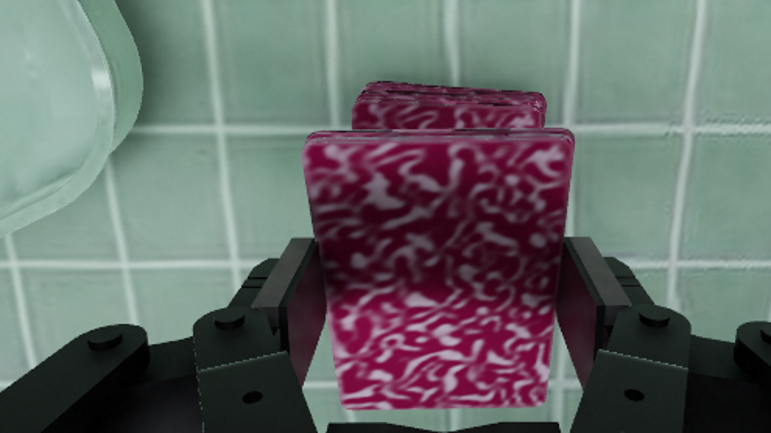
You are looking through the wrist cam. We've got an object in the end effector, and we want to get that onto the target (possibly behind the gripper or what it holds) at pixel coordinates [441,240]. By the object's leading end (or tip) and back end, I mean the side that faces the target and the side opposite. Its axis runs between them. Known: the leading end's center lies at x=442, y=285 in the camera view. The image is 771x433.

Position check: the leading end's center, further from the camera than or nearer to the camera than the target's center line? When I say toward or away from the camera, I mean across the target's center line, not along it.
nearer
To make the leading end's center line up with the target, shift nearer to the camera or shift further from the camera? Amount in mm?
7.4 mm further
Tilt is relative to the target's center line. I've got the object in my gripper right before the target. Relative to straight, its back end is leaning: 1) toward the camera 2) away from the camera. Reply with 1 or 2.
2
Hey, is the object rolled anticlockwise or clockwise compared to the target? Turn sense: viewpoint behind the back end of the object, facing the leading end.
anticlockwise
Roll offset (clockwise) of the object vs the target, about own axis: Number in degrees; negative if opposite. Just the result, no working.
-3
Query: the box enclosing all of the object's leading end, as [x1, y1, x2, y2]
[303, 127, 576, 402]
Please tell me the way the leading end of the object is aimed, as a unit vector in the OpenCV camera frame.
[-0.01, -0.53, 0.85]
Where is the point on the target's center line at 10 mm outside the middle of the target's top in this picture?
x=441, y=253
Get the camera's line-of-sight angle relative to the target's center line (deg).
23
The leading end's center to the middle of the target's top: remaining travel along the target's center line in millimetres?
44.9 mm
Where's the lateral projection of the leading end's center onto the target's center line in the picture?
x=441, y=312
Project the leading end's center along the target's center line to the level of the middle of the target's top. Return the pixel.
x=441, y=218
